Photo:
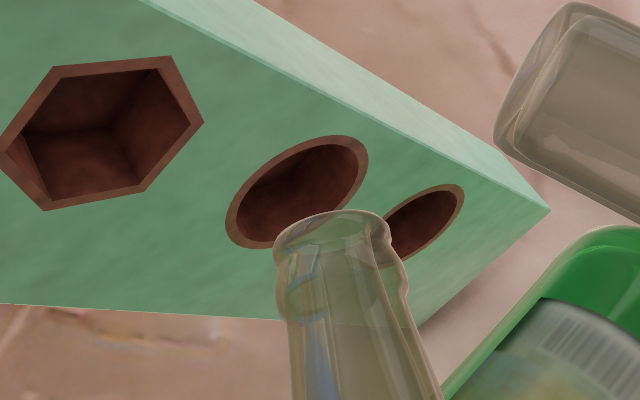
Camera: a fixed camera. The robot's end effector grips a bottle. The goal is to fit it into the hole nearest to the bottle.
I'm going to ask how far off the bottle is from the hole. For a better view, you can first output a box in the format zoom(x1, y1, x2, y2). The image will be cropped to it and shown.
zoom(150, 60, 490, 400)
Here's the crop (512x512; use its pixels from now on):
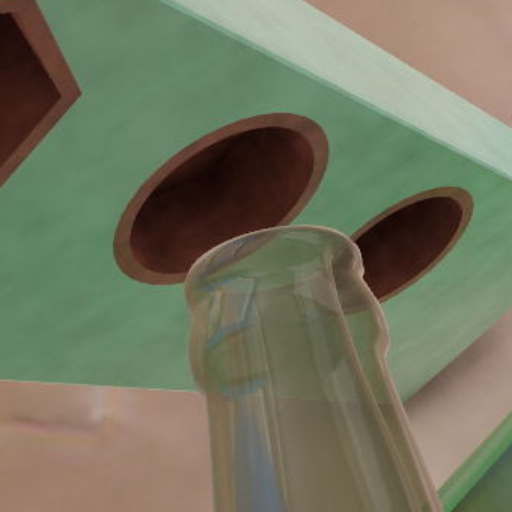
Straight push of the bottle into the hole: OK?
No. Swing the bottle's rear end 20° to the right and 2° toward the viewer, pivoting on its leading end. Then slide it straight in.
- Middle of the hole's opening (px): (224, 203)
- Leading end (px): (269, 261)
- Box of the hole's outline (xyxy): [129, 127, 314, 273]
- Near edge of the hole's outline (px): (192, 155)
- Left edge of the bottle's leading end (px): (186, 284)
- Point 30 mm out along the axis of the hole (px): (325, 354)
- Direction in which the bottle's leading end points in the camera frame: [-0.19, -0.88, 0.43]
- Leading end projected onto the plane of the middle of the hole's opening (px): (229, 202)
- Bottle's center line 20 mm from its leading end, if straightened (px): (340, 365)
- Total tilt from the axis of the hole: 20°
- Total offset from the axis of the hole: 1.0 mm
